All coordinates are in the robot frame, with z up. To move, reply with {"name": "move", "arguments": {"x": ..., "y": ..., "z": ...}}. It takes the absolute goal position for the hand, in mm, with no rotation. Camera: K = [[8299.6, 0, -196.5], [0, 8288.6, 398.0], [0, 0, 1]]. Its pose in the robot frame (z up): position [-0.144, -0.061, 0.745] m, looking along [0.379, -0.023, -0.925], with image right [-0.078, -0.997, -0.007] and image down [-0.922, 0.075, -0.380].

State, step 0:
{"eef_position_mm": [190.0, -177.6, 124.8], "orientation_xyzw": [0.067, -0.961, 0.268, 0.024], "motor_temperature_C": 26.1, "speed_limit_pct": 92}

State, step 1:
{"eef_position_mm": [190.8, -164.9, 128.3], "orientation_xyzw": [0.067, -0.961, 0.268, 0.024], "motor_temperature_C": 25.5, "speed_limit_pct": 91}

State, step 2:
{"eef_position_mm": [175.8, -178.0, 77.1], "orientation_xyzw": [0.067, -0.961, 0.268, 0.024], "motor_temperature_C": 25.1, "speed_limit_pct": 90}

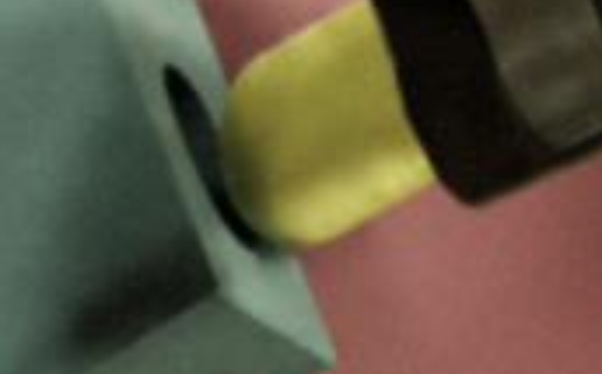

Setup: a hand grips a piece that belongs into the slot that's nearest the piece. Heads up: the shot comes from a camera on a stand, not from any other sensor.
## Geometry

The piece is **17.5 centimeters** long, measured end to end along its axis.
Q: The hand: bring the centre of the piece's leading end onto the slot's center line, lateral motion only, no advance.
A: {"name": "move", "arguments": {"x": 179.2, "y": -177.2, "z": 76.6}}
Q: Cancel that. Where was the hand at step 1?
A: [190.8, -164.9, 128.3]
